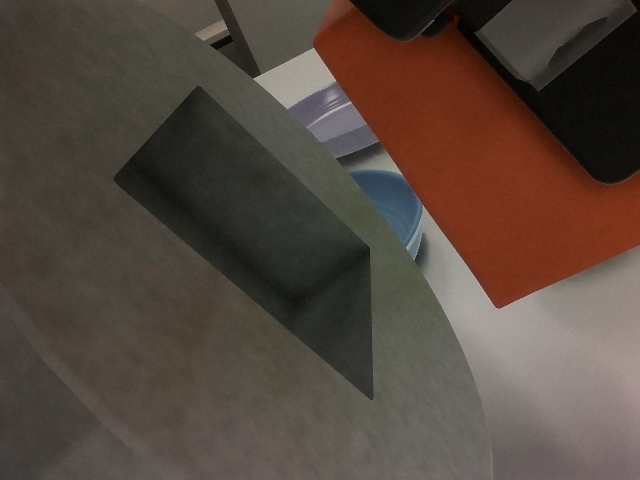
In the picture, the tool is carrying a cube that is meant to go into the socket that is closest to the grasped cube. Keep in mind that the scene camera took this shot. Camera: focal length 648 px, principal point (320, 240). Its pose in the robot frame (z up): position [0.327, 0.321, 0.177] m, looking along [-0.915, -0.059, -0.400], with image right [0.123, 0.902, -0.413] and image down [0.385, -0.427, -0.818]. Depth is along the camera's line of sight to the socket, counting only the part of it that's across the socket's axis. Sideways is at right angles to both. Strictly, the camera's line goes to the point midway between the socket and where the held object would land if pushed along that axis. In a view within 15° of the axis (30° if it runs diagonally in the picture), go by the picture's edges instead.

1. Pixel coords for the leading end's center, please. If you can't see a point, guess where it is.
(412, 125)
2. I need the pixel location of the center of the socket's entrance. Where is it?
(274, 222)
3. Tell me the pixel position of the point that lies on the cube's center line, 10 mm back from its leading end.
(453, 100)
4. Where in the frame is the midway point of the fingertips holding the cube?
(619, 97)
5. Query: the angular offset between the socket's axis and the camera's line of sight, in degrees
67
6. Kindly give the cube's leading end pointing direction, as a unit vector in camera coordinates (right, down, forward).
[-0.80, 0.45, 0.39]
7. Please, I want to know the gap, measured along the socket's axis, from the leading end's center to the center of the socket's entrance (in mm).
38.4
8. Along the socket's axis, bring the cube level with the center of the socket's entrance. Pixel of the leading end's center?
(288, 235)
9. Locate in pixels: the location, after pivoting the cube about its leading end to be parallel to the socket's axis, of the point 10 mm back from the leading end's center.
(448, 93)
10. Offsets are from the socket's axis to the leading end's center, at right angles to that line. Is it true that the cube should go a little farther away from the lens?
No
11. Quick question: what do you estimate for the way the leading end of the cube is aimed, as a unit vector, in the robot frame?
[-0.28, -0.94, -0.19]
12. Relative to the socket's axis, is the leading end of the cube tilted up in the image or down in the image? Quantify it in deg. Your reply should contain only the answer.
10° up
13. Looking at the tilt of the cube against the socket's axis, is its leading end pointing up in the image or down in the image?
Up
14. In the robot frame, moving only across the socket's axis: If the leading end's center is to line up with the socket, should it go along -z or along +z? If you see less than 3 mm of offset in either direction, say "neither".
+z
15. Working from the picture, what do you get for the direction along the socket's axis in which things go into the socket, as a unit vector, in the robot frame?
[-0.18, -0.92, -0.35]
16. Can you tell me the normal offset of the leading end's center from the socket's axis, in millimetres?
4.5
